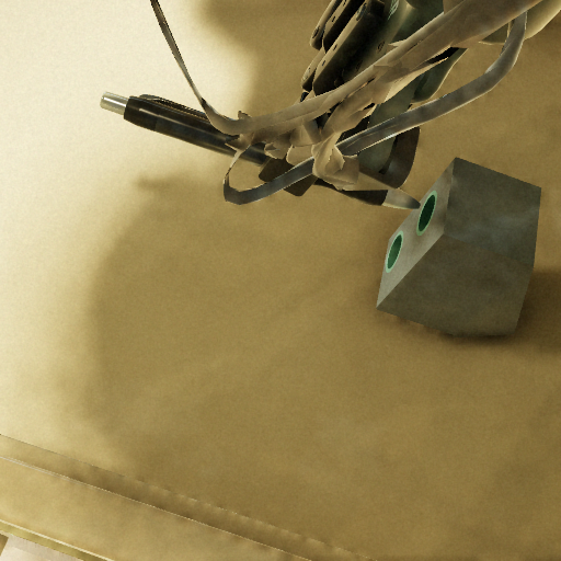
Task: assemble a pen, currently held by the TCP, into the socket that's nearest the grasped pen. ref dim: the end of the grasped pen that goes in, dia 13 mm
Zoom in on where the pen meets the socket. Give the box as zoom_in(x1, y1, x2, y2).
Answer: zoom_in(360, 150, 480, 270)
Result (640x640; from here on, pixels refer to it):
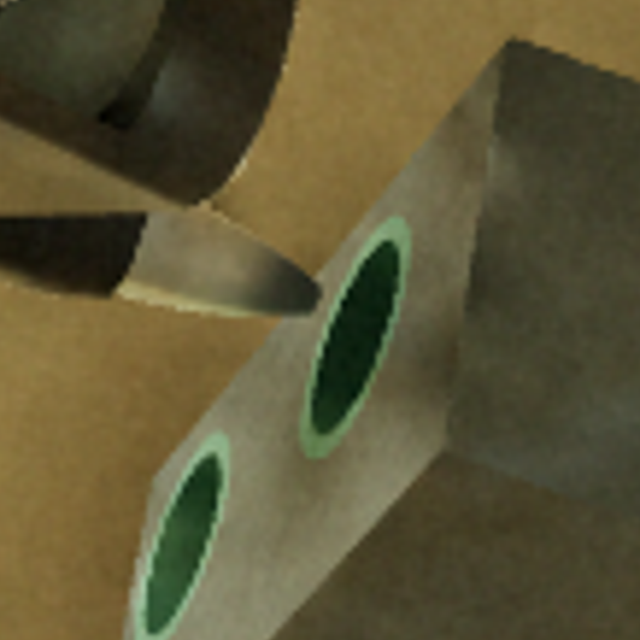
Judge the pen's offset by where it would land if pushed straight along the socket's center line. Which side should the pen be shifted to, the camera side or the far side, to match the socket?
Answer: The far side, 7.2 mm.
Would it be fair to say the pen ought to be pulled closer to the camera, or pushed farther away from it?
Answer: pushed
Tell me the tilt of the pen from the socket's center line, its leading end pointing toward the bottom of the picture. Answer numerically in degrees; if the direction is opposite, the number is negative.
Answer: -1
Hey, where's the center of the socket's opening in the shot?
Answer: (354, 338)
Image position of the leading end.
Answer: (318, 301)
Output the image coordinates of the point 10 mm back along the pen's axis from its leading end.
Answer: (205, 262)
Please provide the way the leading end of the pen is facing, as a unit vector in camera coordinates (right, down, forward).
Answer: [0.94, 0.30, 0.14]
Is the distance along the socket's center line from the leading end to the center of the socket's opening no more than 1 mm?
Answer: No
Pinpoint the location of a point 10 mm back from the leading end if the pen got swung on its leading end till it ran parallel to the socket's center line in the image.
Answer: (206, 261)
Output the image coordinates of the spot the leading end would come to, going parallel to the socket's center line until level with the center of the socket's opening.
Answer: (384, 324)
